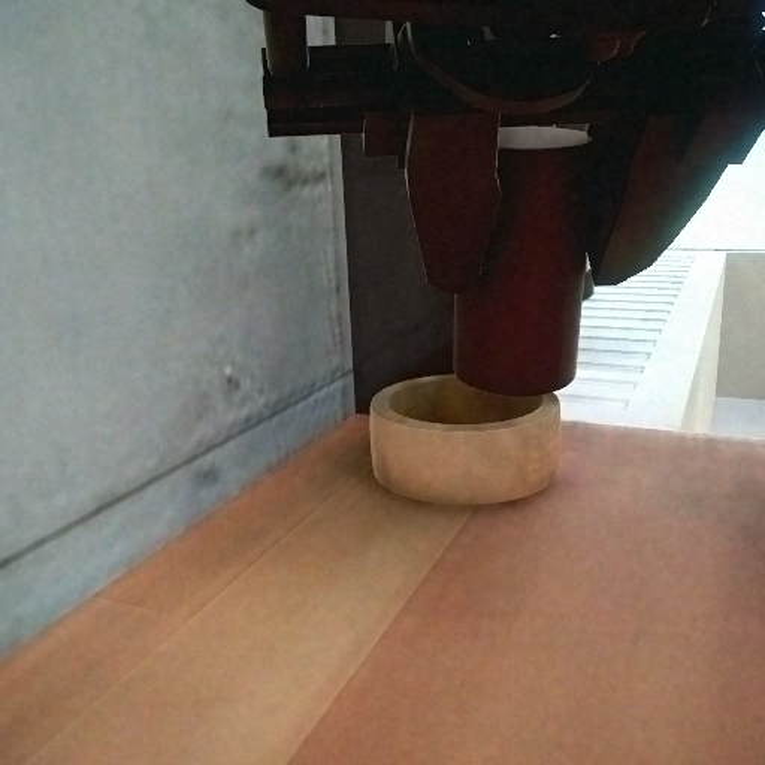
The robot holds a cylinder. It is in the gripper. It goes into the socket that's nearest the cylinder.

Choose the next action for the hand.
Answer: Tilt the cylinder's top 9° further from the camera, pivoting on its lower end. Shift the cylinder 10.9 mm to the left and 9.9 mm nearer to the camera. Then slide it straight in.
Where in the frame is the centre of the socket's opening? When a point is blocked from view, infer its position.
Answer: (464, 398)
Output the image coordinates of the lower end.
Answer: (514, 370)
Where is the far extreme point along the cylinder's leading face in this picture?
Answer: (512, 346)
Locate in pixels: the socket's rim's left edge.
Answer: (388, 398)
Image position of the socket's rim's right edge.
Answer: (541, 398)
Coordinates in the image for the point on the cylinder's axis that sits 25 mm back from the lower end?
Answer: (519, 262)
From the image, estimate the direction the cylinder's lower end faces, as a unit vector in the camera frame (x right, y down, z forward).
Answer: [0.03, 0.90, 0.43]
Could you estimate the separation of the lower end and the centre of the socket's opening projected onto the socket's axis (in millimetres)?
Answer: 3.5
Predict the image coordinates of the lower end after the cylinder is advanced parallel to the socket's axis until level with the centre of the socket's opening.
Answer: (513, 385)
